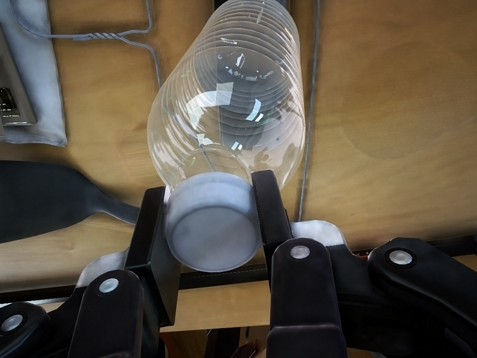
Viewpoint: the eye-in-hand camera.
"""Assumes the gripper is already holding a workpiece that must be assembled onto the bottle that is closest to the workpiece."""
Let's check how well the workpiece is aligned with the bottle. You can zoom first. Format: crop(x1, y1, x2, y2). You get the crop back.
crop(140, 120, 300, 280)
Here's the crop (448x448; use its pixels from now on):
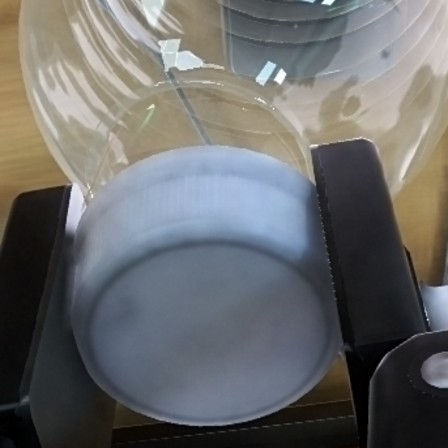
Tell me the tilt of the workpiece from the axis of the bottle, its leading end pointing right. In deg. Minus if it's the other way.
-9
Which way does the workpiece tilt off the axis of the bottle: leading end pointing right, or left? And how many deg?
9° left
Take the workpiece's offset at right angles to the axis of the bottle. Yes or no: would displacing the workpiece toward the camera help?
No
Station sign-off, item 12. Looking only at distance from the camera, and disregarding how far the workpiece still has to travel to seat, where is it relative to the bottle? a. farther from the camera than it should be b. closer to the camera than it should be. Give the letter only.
b
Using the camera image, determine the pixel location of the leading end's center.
(209, 256)
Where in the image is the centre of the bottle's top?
(202, 190)
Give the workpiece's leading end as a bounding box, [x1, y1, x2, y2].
[73, 143, 343, 354]
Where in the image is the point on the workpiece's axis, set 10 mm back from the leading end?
(210, 320)
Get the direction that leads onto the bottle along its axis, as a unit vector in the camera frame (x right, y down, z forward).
[0.10, -0.54, 0.83]
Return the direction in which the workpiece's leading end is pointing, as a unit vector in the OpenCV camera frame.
[-0.06, -0.57, 0.82]
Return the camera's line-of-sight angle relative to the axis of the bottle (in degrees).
36
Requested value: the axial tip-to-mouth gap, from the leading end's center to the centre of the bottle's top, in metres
0.0124
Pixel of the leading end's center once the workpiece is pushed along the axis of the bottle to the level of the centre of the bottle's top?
(225, 189)
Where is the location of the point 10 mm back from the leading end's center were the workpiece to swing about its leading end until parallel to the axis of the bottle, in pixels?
(194, 318)
